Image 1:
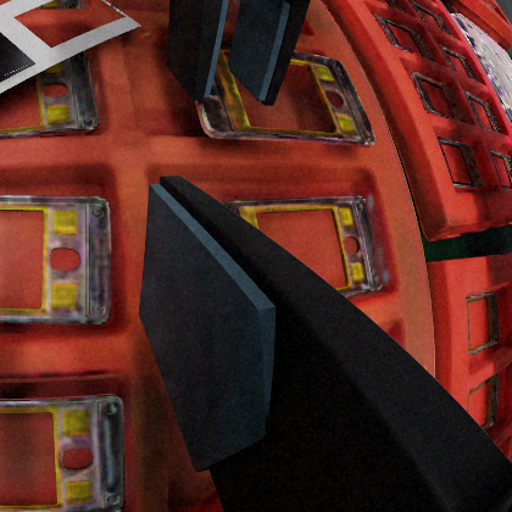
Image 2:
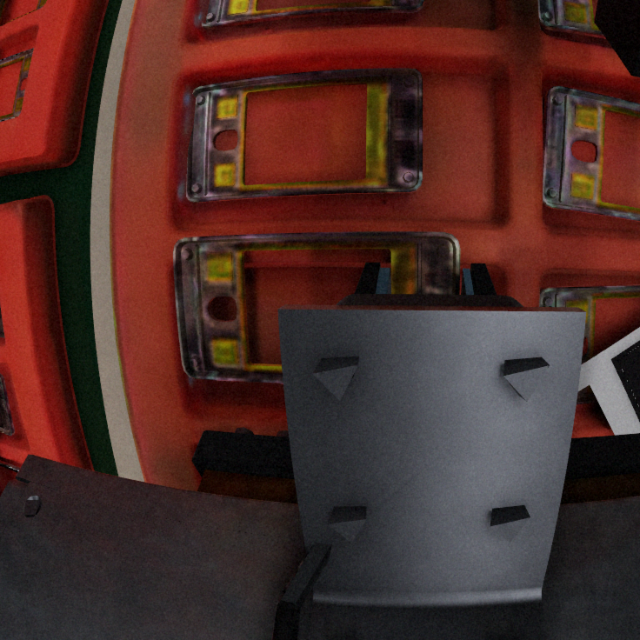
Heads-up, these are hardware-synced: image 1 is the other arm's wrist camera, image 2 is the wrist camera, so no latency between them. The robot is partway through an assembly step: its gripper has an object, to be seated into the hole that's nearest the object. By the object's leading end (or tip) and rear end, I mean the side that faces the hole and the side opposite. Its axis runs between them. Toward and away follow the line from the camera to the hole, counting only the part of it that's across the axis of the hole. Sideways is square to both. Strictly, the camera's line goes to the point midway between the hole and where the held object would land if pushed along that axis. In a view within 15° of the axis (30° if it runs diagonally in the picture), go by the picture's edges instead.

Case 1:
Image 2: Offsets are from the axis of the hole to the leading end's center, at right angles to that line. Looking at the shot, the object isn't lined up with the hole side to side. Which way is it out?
Left

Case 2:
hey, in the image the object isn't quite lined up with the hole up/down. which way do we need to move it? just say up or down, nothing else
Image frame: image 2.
down

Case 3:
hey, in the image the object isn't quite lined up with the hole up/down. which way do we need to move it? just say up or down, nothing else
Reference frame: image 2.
down
